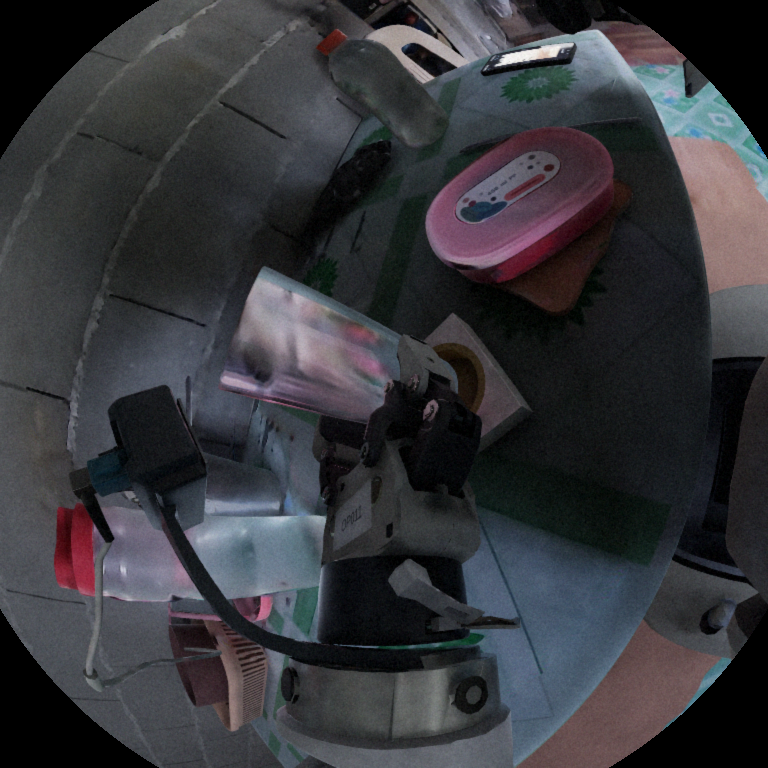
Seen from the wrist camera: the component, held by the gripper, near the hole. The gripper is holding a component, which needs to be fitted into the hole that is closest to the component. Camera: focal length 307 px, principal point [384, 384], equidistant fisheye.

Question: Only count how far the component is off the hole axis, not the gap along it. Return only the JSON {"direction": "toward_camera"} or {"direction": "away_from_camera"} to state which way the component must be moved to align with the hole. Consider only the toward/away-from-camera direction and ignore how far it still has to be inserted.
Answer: {"direction": "away_from_camera"}
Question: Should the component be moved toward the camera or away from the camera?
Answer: away from the camera
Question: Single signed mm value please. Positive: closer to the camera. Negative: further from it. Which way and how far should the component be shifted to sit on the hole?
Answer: -3.8
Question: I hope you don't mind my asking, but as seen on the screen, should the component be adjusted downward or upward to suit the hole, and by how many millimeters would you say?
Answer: Upward, 9.1 mm
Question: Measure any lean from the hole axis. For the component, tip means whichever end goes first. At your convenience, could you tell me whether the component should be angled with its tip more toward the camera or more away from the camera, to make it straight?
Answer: Away
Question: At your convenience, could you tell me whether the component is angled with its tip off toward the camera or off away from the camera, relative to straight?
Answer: Toward
